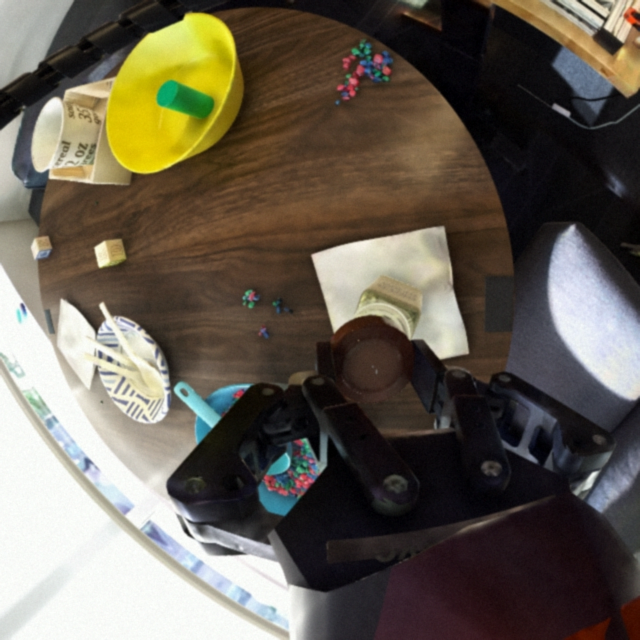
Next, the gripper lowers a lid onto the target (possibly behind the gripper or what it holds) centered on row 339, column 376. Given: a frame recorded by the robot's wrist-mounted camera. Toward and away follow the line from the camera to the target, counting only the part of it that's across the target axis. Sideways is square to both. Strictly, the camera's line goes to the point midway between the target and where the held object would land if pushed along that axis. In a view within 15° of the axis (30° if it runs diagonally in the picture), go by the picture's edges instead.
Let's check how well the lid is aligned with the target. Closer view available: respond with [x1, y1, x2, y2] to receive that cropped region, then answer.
[290, 280, 420, 410]
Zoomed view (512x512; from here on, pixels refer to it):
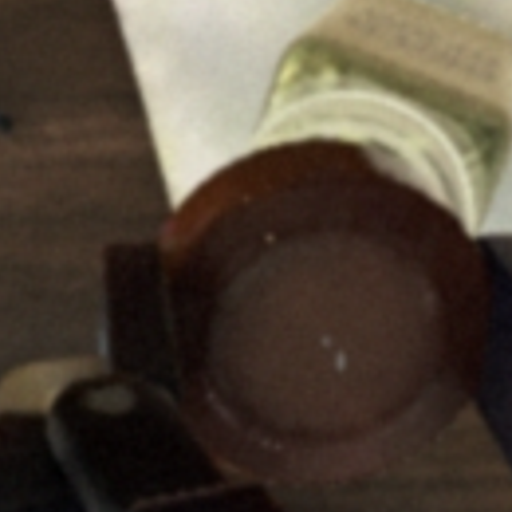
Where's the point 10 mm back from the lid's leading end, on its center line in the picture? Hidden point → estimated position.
(323, 333)
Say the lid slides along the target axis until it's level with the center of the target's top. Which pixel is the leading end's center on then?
(341, 237)
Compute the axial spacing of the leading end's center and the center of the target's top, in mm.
25.9 mm
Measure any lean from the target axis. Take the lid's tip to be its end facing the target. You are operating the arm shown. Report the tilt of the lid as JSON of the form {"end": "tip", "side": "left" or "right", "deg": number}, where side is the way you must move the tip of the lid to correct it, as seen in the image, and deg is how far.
{"end": "tip", "side": "right", "deg": 19}
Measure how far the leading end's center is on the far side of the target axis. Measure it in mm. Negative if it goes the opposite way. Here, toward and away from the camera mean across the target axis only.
+0.1
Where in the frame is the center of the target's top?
(340, 235)
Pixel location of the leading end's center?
(311, 298)
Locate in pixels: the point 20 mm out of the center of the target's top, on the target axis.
(317, 281)
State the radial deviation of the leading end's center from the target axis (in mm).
0.2 mm
